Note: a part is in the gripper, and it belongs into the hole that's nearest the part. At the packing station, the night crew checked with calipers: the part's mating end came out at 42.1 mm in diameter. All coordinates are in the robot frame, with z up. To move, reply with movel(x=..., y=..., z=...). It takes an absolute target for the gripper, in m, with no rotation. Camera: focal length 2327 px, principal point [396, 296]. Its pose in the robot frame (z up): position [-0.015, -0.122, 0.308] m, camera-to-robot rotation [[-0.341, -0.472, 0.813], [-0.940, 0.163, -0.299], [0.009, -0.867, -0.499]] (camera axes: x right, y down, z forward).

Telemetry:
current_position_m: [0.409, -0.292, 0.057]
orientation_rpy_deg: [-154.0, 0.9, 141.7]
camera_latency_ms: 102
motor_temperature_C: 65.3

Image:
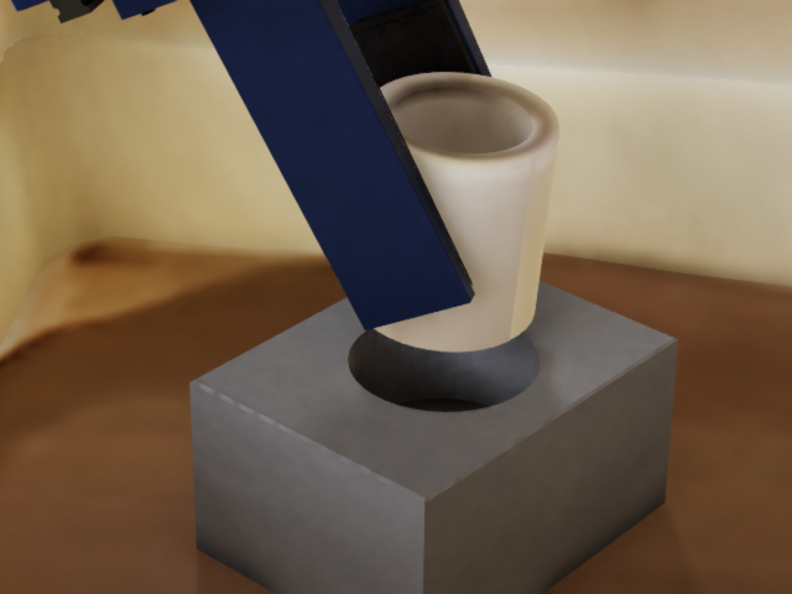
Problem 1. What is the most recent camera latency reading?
102 ms

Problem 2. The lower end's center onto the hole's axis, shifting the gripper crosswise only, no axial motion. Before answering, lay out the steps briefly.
Now at [0.409, -0.292, 0.057]
Move by [-0.010, 0.003, 0.000]
x: 0.409 - 0.010 = 0.399
y: -0.292 + 0.003 = -0.289
z: 0.057 + 0.000 = 0.057
So: movel(x=0.399, y=-0.289, z=0.057)
